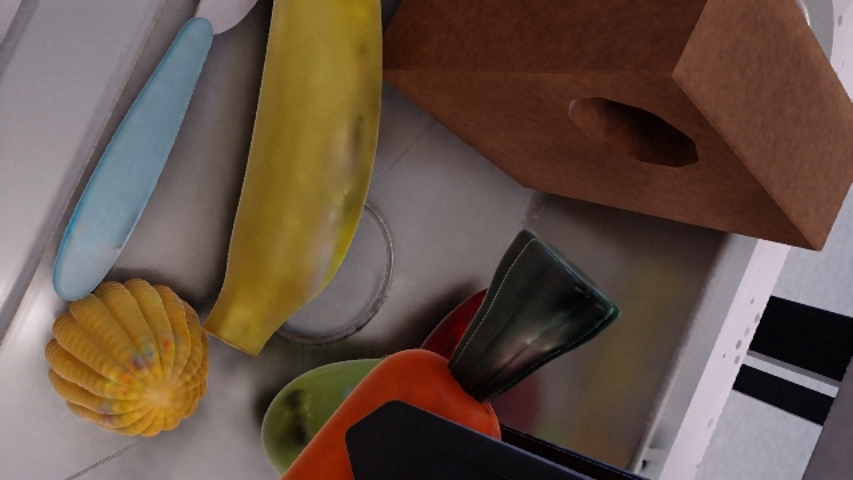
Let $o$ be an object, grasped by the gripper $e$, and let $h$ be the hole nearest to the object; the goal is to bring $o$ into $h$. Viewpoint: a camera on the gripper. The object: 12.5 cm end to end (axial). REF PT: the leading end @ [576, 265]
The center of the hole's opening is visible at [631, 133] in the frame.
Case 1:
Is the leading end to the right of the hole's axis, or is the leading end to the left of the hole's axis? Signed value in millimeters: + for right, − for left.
2
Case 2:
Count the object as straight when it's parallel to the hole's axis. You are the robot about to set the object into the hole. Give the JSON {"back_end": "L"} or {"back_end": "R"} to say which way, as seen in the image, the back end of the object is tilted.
{"back_end": "L"}
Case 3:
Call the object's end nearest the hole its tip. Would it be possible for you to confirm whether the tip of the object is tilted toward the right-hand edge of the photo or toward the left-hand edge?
It is tilted toward the right-hand edge.
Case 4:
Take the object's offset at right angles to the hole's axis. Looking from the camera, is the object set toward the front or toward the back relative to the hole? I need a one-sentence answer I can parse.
It is set toward the front.
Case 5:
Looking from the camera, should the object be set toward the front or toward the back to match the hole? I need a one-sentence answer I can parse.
It should be set toward the back.
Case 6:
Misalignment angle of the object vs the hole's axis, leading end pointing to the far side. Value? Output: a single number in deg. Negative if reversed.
-9
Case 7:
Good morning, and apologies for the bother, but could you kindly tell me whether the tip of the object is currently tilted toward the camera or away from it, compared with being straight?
Toward
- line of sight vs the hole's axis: 70°
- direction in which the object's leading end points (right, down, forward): [0.68, -0.72, -0.14]
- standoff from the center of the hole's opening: 34 mm
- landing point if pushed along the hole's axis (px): [655, 102]
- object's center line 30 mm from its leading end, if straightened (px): [503, 417]
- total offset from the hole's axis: 20 mm
